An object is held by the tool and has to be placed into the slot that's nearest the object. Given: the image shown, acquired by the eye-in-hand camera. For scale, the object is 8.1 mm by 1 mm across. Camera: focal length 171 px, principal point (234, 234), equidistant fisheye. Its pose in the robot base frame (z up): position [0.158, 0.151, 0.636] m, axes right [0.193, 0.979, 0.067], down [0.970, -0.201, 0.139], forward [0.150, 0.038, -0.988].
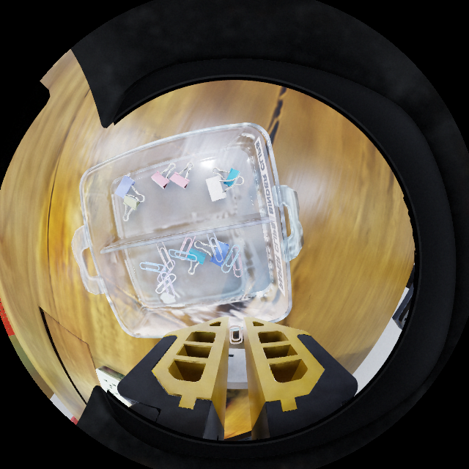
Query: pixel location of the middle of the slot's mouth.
(228, 355)
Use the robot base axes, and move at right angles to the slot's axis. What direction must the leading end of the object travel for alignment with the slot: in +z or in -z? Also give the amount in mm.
-z, 2.4 mm
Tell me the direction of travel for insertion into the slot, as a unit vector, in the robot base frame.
[0.89, -0.26, -0.37]
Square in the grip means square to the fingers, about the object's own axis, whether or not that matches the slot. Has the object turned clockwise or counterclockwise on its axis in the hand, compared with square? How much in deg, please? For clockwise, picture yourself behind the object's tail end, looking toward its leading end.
Unclear from this view: somewhere between 10.0 deg clockwise and 18.0 deg counterclockwise. I'd look again from closer, or from another side.
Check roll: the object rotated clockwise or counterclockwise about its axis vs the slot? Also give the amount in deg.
Hard to tell from this view: somewhere between 3.0 deg clockwise and 25.0 deg counterclockwise. A closer look or another angle would help.
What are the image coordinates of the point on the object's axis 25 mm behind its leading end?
(235, 328)
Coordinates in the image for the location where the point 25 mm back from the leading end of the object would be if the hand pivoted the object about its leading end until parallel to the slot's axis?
(241, 325)
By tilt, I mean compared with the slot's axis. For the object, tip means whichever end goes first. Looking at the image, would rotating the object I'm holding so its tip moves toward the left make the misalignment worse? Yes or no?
No
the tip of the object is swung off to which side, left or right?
right
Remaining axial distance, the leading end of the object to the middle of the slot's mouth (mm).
Unclear from this far: about 25 to 42 mm. A closer look would settle it.
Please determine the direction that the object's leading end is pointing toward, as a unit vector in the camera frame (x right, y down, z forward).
[0.02, 0.83, 0.55]
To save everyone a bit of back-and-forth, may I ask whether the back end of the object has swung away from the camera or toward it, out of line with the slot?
Toward
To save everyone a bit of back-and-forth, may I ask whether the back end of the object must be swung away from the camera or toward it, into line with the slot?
Away
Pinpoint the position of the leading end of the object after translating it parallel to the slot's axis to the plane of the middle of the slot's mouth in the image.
(231, 358)
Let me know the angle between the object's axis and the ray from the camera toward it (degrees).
20.0 deg
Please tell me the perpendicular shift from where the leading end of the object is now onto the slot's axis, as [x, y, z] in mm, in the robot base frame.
[-1.7, -2.3, -2.4]
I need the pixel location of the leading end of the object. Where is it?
(236, 343)
